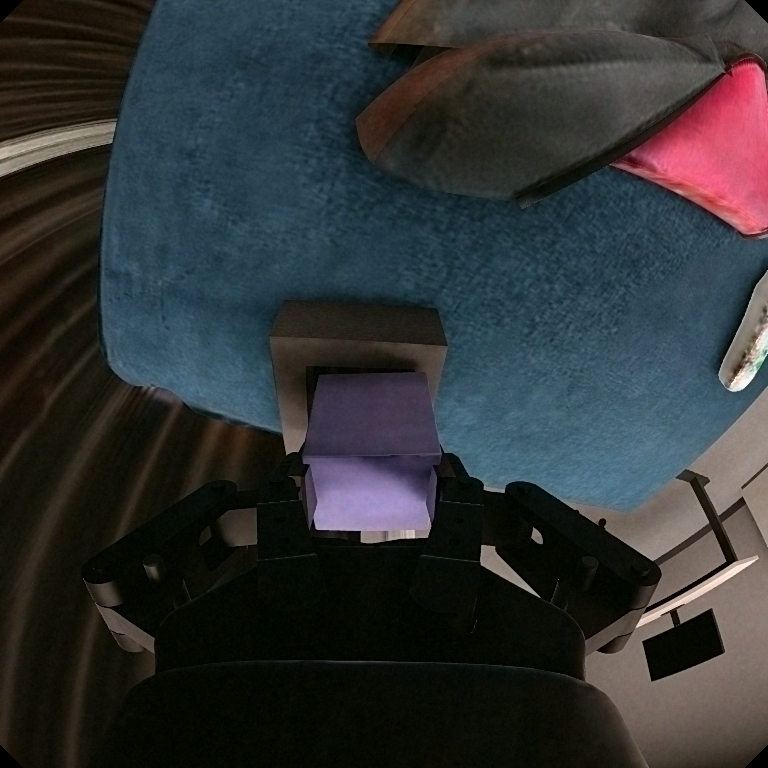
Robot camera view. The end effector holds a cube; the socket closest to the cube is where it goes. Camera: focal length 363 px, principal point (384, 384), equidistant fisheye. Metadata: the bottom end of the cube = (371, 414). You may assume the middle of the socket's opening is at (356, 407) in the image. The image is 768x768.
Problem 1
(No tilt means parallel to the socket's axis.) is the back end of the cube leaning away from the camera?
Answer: no
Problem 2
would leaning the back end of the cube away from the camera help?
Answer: yes
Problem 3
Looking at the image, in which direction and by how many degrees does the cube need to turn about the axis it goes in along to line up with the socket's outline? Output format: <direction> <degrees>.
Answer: clockwise 4
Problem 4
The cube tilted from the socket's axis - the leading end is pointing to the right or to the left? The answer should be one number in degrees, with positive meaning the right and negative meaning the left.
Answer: 0
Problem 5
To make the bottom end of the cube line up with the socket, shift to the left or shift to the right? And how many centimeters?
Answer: 0.8 cm left
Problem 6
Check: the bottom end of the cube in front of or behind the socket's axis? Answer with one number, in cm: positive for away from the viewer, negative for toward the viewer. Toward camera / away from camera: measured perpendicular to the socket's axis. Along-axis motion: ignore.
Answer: -0.4
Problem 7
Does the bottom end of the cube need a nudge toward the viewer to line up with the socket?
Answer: no
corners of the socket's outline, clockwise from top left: (303, 363), (415, 369), (401, 442), (309, 438)
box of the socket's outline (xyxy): [303, 363, 415, 442]
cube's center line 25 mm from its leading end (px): (371, 450)
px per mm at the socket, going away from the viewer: 1.4
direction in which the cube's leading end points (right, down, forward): [-0.01, -0.59, 0.81]
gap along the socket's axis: 0.8 cm
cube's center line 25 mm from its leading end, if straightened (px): (371, 453)
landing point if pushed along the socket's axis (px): (371, 402)
